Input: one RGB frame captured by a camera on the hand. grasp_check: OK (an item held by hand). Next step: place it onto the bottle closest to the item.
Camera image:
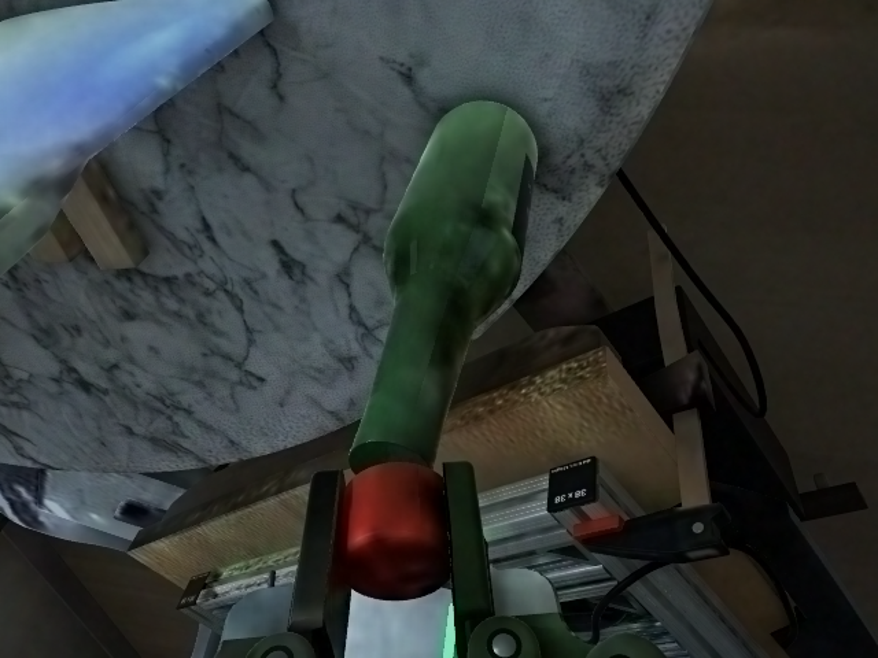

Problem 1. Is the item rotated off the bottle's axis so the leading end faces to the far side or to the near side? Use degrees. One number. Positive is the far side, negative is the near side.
7
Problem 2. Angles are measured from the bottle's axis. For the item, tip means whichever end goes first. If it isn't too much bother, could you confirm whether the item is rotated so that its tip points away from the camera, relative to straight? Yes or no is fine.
Yes
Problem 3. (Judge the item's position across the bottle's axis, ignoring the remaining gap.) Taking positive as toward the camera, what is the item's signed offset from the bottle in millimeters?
+6 mm
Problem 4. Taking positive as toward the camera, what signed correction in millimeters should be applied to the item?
-6 mm
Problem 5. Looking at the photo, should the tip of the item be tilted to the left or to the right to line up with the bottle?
To the right.
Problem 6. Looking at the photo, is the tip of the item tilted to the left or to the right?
To the left.
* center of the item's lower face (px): [397, 498]
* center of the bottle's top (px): [389, 468]
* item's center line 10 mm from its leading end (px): [398, 535]
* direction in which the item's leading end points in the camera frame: [-0.06, -0.59, 0.80]
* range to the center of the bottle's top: 16.1 cm
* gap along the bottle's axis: 11 mm
